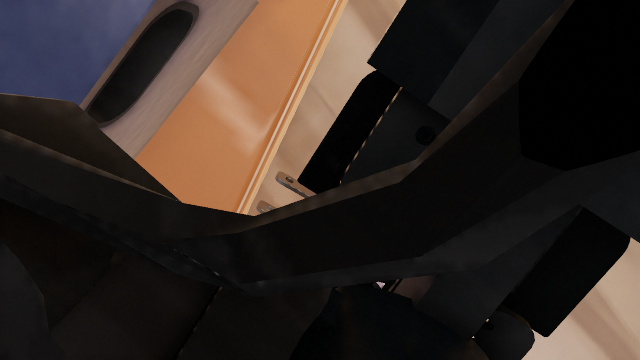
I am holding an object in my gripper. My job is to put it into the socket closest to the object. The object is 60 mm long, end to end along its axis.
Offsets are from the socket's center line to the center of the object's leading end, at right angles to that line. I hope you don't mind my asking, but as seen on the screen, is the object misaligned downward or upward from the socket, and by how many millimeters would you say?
Downward, 2.7 mm
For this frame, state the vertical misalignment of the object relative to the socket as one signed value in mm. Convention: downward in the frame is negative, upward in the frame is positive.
-2.7 mm
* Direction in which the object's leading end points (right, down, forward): [-0.85, -0.49, -0.20]
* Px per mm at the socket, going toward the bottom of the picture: 3.3
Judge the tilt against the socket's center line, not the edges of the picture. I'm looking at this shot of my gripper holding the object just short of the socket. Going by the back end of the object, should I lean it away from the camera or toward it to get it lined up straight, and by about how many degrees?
Toward the camera, 6.3°
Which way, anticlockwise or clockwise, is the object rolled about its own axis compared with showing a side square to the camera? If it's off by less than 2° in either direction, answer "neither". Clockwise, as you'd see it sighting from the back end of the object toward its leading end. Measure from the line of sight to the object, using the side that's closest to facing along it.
Anticlockwise
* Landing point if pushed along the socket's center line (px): [140, 80]
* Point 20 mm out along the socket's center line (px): [191, 112]
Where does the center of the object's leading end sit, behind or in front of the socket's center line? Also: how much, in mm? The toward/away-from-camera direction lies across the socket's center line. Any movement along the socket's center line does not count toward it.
7.3 mm behind
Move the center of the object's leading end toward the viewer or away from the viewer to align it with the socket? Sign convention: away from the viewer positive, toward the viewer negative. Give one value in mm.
-7.3
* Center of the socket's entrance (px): [141, 68]
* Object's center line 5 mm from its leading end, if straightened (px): [278, 199]
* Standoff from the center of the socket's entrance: 53.4 mm
